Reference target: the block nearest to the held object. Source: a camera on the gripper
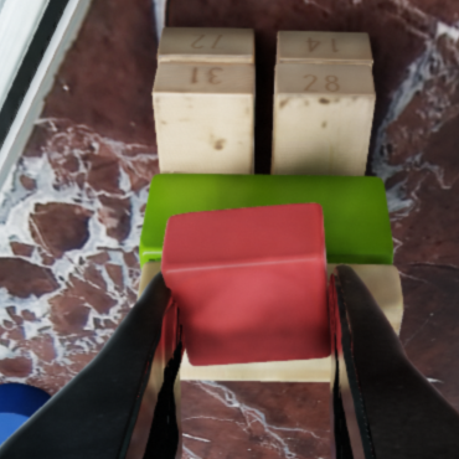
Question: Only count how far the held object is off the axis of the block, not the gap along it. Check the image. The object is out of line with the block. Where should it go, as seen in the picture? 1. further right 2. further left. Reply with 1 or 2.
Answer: 1
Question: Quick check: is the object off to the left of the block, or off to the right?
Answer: It's off to the left.
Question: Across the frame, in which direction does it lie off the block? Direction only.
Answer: left
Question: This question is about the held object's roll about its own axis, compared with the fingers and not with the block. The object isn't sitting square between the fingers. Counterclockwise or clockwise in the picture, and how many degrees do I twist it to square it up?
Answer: Clockwise, 7°
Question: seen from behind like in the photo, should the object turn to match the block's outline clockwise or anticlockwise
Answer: clockwise
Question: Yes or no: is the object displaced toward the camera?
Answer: Yes
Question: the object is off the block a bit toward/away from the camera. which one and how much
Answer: toward, 30.0 mm
